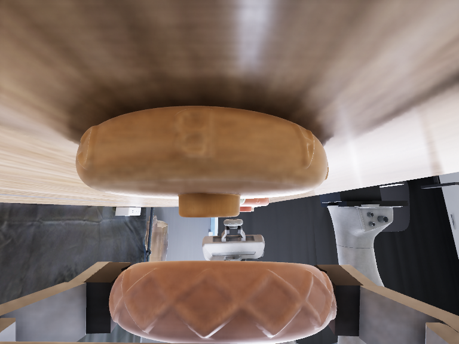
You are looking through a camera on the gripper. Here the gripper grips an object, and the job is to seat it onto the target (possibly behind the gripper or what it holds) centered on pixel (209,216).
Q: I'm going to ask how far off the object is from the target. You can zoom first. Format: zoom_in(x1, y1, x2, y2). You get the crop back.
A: zoom_in(70, 74, 340, 344)
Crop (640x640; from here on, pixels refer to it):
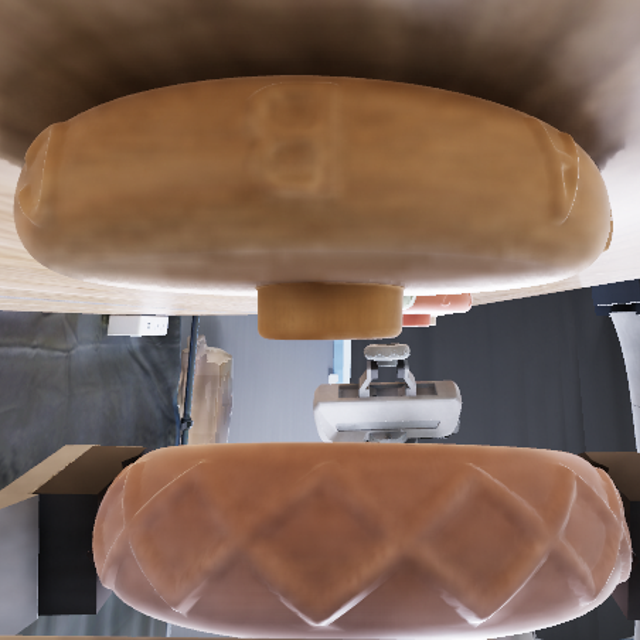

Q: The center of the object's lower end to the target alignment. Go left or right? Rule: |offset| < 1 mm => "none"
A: Left

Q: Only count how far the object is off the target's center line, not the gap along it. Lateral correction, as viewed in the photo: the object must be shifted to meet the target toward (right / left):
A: Left

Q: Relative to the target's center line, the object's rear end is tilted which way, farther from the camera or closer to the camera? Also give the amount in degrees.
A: Closer, 17°

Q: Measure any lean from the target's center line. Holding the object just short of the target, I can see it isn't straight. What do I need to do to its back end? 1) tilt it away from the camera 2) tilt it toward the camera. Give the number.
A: 1

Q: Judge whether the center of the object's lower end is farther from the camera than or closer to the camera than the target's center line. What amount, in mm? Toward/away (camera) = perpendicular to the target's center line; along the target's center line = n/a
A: Can't tell exactly from this view: probably between 14.0 mm closer and 7.0 mm farther. A closer look or another angle would help.

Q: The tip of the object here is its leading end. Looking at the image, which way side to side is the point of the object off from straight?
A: Right
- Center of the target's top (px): [330, 337]
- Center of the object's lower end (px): [366, 453]
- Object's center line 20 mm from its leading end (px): [363, 602]
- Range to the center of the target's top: 8.3 cm
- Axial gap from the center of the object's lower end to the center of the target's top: 19.5 mm
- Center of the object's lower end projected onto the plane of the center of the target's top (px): [366, 337]
